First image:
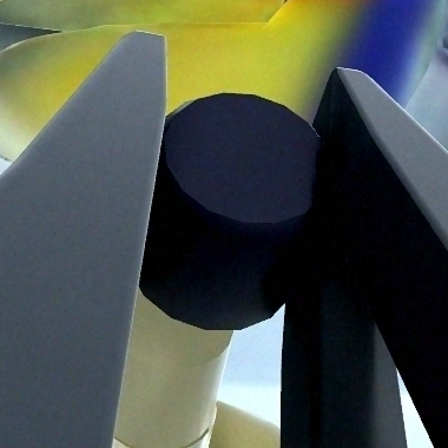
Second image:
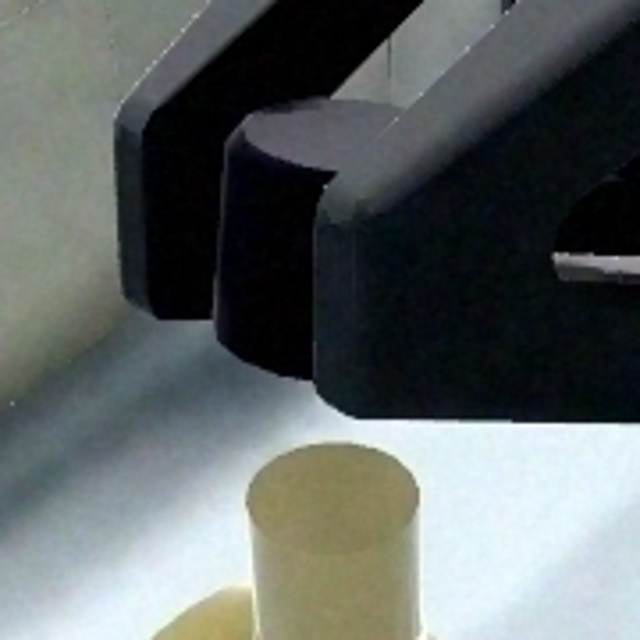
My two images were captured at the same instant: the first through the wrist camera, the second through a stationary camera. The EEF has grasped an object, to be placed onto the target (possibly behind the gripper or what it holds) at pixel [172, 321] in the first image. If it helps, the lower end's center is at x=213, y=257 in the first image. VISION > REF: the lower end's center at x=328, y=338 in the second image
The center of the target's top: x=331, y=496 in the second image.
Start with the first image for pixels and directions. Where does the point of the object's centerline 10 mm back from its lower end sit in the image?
x=237, y=186
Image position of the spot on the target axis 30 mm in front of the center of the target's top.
x=227, y=49
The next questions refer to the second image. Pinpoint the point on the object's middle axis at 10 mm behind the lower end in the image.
x=342, y=194
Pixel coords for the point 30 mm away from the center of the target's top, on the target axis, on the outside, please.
x=311, y=104
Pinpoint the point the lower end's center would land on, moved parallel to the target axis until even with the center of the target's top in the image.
x=335, y=465
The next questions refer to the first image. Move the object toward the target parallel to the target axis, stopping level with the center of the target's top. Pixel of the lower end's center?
x=194, y=343
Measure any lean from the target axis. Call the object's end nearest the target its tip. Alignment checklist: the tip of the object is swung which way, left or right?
left
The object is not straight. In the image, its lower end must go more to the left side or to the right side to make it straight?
right
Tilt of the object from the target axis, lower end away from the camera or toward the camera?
away
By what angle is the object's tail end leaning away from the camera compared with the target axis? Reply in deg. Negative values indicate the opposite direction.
-13
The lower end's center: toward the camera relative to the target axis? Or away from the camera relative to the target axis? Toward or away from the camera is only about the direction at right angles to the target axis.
toward
